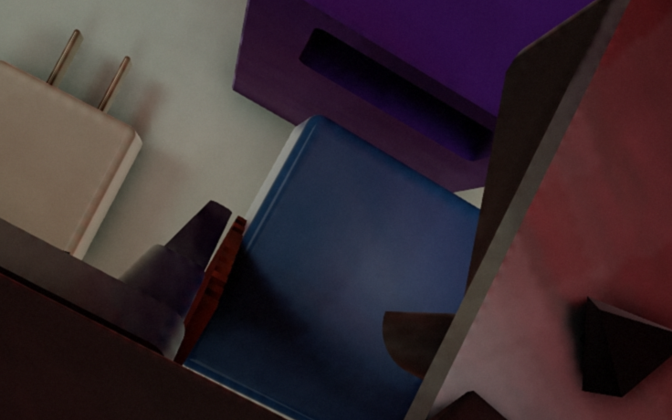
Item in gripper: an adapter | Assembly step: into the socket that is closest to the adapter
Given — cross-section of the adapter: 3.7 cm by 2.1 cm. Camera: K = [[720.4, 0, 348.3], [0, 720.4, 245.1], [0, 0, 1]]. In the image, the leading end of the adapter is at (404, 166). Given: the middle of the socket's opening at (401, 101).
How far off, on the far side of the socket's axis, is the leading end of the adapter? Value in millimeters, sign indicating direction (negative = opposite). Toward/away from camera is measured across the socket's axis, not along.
-6
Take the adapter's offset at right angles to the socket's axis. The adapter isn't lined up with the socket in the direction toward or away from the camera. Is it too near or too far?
Too near
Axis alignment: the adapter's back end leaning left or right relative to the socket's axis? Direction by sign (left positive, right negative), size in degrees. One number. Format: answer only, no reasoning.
1
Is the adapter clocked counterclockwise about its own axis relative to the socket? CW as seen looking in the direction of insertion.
no
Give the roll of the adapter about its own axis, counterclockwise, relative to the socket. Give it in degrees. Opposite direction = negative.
-2
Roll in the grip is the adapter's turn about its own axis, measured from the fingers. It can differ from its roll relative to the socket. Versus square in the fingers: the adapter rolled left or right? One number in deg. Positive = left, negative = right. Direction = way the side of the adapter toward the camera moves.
-2
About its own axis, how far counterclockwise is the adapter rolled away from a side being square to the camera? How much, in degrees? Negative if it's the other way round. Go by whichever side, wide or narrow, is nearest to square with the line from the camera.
-13
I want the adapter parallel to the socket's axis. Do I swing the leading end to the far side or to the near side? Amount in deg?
3° to the far side
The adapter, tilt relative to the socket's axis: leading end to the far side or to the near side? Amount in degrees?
3° to the near side
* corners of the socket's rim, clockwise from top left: (315, 25), (519, 148), (470, 162), (297, 60)
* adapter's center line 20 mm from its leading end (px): (346, 271)
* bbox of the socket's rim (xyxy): [297, 25, 519, 162]
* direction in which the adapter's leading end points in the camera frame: [0.48, -0.87, 0.03]
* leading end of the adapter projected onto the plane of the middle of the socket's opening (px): (435, 107)
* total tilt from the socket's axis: 3°
